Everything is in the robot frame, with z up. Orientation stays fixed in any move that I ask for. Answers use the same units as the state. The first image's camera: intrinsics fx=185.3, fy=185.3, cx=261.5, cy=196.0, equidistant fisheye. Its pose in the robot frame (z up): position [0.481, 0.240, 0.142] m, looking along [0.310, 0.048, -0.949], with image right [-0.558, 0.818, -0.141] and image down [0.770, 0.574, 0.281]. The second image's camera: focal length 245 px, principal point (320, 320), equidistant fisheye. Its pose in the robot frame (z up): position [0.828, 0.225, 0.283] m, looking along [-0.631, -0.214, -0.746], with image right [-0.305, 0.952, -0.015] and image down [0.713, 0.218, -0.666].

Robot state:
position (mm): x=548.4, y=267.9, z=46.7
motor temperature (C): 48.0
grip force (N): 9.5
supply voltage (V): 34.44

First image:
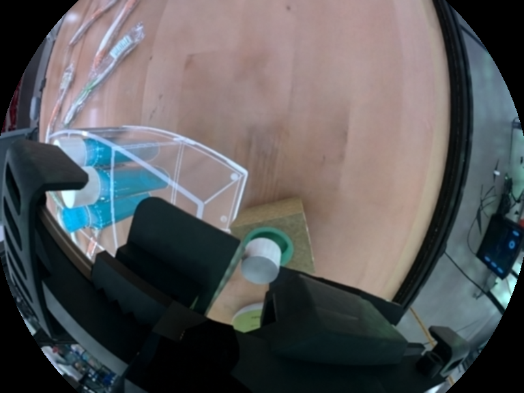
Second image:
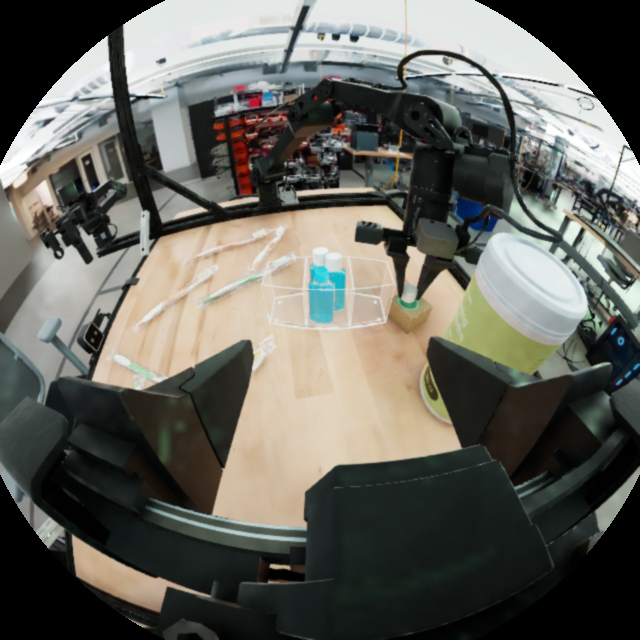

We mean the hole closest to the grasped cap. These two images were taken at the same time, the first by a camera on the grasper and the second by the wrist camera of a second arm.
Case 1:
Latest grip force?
9.5 N

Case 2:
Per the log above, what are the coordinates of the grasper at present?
x=548.4, y=267.9, z=46.7
